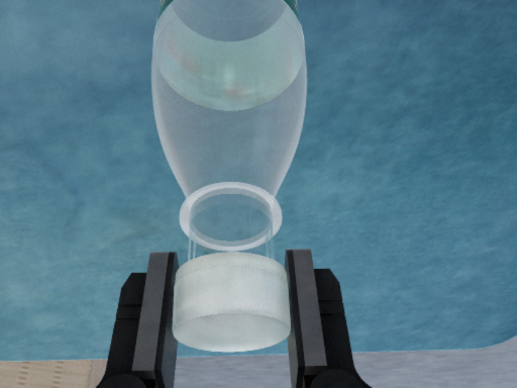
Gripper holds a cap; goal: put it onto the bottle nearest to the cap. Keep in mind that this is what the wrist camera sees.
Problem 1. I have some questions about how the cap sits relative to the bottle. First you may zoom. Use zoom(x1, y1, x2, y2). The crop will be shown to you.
zoom(160, 190, 320, 350)
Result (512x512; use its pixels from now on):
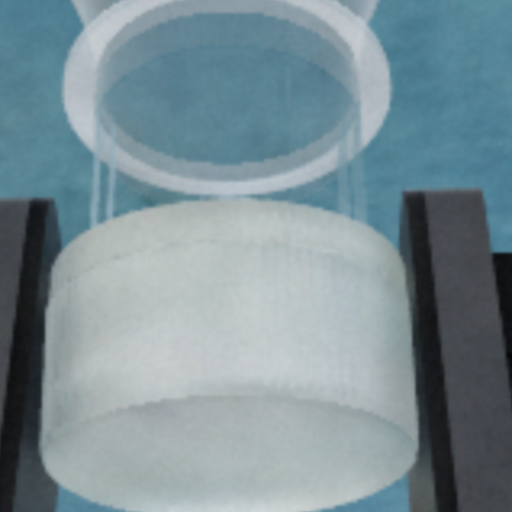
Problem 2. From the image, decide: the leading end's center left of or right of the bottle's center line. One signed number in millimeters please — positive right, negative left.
0.0
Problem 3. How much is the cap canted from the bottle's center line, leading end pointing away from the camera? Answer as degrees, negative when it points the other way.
-10.2
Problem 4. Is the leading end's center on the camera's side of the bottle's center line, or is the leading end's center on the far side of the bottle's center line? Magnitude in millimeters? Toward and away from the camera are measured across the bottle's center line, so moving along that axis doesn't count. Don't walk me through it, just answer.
Camera's side, 1.8 mm
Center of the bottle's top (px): (228, 246)
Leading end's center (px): (228, 276)
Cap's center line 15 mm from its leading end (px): (230, 446)
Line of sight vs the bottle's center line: 54.8 degrees
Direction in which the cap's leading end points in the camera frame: [-0.03, -0.84, 0.53]
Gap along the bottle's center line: 4.5 mm
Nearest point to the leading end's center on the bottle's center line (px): (228, 288)
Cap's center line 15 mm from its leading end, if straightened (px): (229, 432)
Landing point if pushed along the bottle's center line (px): (228, 234)
